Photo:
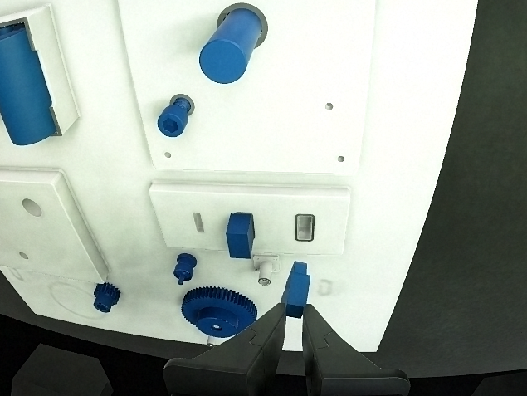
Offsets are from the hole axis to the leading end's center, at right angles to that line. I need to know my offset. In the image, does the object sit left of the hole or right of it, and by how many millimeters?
Left of it, 3.6 mm
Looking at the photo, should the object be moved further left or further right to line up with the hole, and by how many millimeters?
Further right, 3.6 mm
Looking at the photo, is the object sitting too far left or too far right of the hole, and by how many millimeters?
Too far left, 3.6 mm
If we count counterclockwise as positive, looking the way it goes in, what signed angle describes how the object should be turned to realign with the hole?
14°
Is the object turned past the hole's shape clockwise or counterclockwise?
clockwise
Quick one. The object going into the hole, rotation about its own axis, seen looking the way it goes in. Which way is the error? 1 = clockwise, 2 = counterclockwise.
1
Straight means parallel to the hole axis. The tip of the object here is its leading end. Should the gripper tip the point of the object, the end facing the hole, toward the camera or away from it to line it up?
Toward the camera
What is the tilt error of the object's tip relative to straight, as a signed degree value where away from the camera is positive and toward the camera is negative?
+8°
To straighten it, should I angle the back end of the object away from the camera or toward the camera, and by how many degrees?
Away from the camera, 8 degrees
